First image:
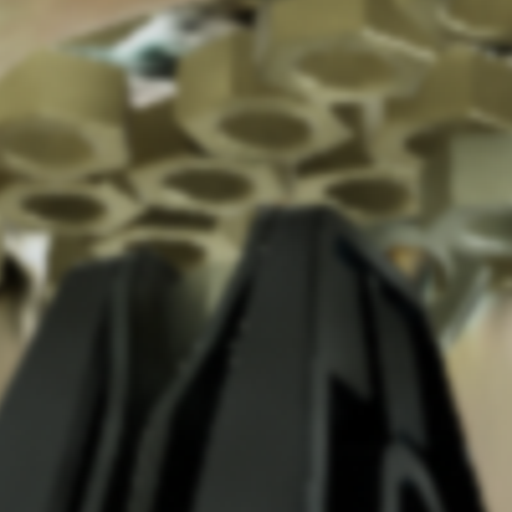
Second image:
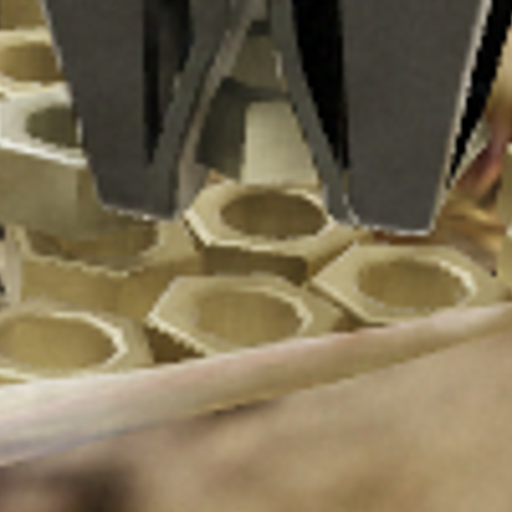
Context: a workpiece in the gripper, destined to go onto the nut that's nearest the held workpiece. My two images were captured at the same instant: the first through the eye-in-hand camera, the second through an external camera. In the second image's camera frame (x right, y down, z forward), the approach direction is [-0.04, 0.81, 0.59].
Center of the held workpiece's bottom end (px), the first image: (253, 292)
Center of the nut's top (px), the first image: (264, 133)
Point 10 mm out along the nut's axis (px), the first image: (257, 331)
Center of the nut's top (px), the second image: (246, 313)
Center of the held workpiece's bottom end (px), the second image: (267, 140)
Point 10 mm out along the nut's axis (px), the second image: (270, 97)
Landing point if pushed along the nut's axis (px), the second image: (247, 316)
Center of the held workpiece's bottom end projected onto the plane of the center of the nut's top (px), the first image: (259, 131)
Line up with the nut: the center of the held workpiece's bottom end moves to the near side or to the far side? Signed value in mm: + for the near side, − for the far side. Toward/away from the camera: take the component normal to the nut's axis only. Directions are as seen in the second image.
-0.3
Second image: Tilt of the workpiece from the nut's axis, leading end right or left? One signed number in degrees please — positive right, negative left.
+2
